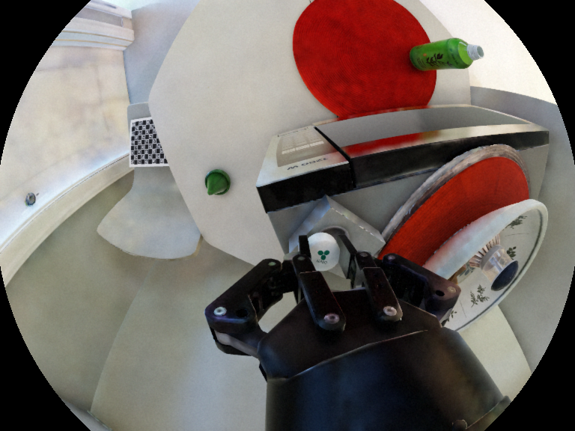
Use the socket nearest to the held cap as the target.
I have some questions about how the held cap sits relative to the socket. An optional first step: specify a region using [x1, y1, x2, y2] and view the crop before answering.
[250, 190, 350, 290]
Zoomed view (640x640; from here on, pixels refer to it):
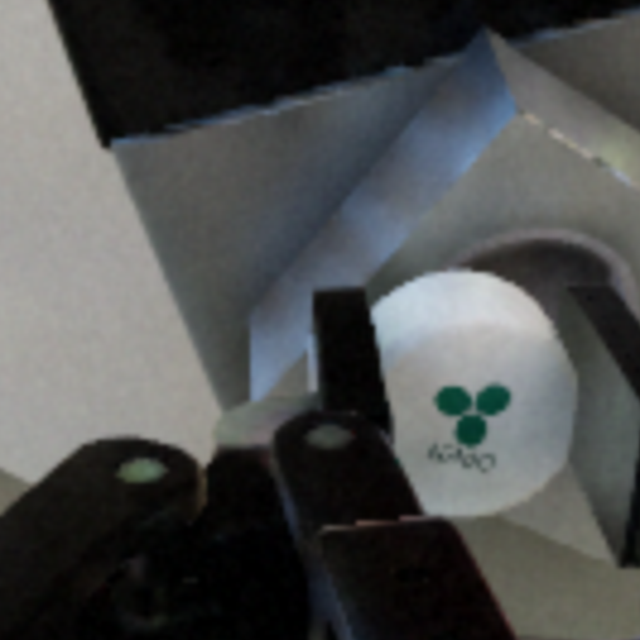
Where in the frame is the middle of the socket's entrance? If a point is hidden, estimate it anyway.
(524, 324)
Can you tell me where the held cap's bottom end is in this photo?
(451, 366)
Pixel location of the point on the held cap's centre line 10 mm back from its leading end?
(462, 399)
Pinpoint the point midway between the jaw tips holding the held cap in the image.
(458, 355)
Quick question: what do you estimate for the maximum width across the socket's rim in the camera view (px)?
210
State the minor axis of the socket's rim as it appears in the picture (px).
156
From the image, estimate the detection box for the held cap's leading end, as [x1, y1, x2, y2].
[344, 268, 555, 458]
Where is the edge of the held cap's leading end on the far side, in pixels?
(476, 454)
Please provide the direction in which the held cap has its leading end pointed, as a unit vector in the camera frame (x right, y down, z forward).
[-0.01, -0.28, 0.96]
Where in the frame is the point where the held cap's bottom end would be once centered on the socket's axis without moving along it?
(536, 363)
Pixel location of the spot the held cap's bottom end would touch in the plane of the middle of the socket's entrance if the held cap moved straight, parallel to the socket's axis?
(442, 327)
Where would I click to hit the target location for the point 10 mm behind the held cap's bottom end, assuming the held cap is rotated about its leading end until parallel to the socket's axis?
(461, 415)
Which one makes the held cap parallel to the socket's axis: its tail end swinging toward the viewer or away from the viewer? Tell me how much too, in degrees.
15 deg away
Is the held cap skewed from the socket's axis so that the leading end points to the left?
yes
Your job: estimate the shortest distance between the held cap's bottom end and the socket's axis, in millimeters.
12.3
